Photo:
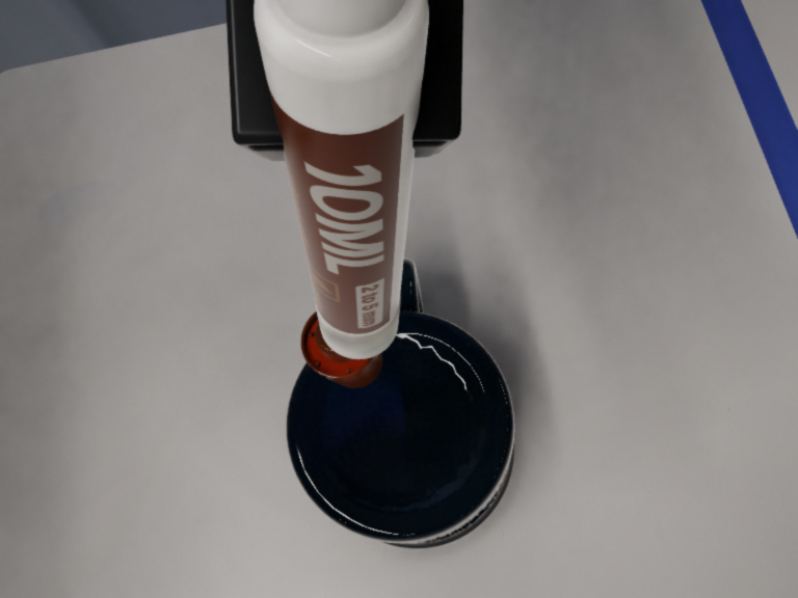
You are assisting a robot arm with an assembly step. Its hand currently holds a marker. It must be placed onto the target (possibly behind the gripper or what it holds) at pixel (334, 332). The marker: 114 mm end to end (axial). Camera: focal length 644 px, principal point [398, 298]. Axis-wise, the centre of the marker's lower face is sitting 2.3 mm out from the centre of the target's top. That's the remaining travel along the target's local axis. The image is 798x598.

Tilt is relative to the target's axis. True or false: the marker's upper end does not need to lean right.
true
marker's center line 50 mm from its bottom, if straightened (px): [305, 226]
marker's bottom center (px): [359, 322]
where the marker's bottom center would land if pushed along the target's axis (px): [360, 325]
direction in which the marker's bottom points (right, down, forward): [-0.04, 0.38, 0.92]

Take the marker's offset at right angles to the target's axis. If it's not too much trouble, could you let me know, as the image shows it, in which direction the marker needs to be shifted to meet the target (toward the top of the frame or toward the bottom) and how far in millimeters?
Toward the bottom of the frame, 2 mm

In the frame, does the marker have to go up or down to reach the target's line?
It has to go down in the frame.
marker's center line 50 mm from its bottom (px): [353, 212]

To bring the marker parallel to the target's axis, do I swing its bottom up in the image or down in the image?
up
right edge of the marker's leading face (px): [398, 323]
